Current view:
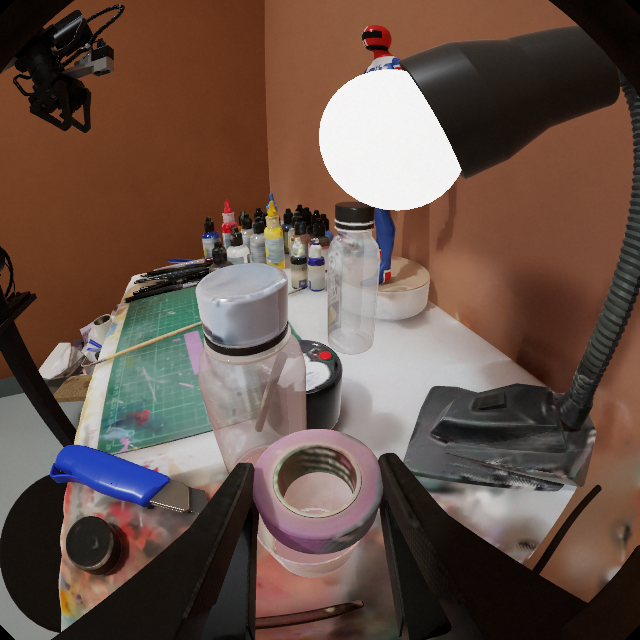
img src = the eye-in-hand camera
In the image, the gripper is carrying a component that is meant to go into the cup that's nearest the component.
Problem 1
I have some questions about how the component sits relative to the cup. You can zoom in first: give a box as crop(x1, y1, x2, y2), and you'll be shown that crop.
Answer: crop(180, 410, 410, 640)
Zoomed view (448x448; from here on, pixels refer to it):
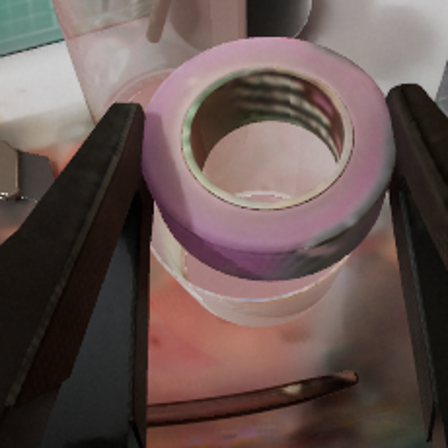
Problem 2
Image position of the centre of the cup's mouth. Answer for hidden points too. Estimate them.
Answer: x=251, y=195
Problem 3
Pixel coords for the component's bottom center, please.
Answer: x=270, y=176
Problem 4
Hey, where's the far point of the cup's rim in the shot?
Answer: x=244, y=105
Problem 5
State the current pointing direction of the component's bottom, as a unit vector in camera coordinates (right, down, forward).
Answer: [0.02, 0.86, 0.50]
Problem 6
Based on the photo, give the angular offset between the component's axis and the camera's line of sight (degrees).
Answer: 26°
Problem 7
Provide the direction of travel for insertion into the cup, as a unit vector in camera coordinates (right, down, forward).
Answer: [0.02, 0.85, 0.52]
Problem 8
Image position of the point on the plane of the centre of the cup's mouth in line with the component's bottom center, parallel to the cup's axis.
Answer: x=273, y=231
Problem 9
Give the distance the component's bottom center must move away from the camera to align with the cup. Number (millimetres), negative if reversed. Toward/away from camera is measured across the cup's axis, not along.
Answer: +10.0
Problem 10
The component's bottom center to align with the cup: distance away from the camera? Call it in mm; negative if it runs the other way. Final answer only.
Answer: +10.0
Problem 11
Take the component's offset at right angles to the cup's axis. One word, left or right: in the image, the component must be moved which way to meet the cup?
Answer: left
